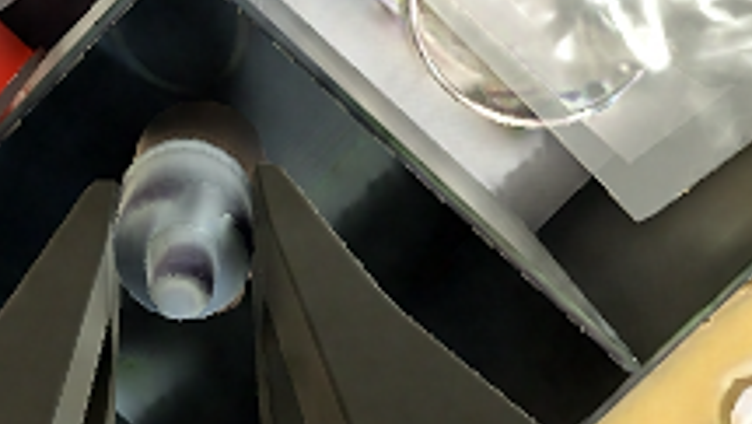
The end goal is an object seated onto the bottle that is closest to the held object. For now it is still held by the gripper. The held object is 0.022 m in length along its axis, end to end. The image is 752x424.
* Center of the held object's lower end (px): (187, 205)
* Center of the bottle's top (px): (200, 269)
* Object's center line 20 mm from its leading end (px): (183, 284)
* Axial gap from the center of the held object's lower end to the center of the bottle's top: 2.6 mm
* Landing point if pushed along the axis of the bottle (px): (187, 197)
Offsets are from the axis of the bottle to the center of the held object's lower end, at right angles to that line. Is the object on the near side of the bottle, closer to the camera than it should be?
Yes
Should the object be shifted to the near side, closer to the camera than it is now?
No
